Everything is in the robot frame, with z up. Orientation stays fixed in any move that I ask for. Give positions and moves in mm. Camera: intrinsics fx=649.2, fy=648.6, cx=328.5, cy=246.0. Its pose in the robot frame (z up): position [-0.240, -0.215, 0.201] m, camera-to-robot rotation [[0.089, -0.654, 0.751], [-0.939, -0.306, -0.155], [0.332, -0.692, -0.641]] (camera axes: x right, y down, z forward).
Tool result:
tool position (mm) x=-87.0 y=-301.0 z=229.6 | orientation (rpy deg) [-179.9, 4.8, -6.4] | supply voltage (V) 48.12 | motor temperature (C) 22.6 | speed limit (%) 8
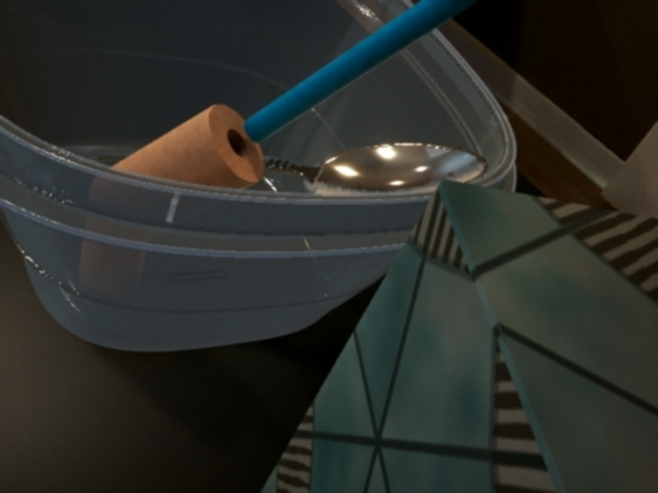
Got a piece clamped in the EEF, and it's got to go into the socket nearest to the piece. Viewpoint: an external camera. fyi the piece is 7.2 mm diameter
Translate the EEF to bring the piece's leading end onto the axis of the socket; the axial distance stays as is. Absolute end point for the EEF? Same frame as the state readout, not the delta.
x=-92.5 y=-299.9 z=230.5
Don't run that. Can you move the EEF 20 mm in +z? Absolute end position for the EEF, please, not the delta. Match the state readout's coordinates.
x=-87.0 y=-301.0 z=249.6
